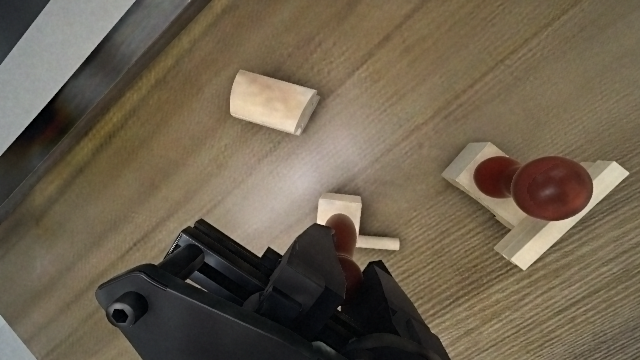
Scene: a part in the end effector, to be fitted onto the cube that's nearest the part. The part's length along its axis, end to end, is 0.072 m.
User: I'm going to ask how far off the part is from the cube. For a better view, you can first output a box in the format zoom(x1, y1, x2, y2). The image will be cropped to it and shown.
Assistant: zoom(280, 180, 380, 280)
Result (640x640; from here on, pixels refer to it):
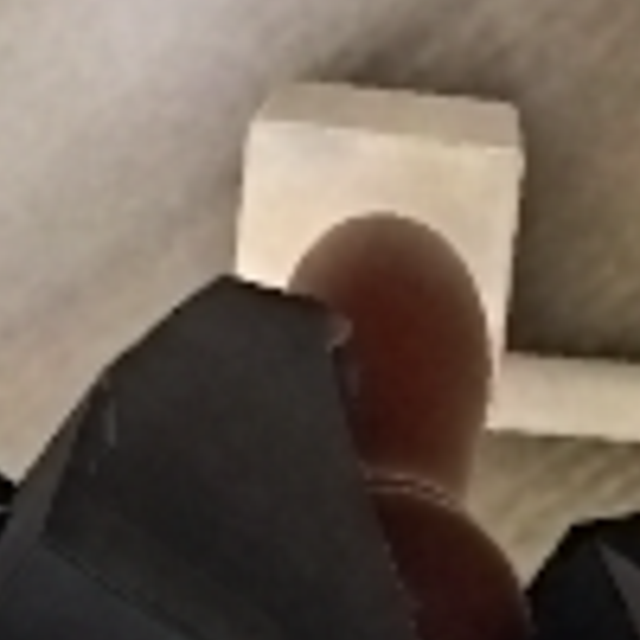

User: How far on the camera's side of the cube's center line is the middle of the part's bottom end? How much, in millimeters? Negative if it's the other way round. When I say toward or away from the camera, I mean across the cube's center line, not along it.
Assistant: 2.8

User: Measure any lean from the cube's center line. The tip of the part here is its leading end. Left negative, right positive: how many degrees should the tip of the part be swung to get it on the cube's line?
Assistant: 4°
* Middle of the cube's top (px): (370, 278)
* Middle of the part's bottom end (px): (381, 297)
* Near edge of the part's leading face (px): (400, 211)
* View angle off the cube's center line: 17 degrees
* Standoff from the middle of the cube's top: 14.0 mm
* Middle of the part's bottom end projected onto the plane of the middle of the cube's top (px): (389, 256)
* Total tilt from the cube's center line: 4 degrees
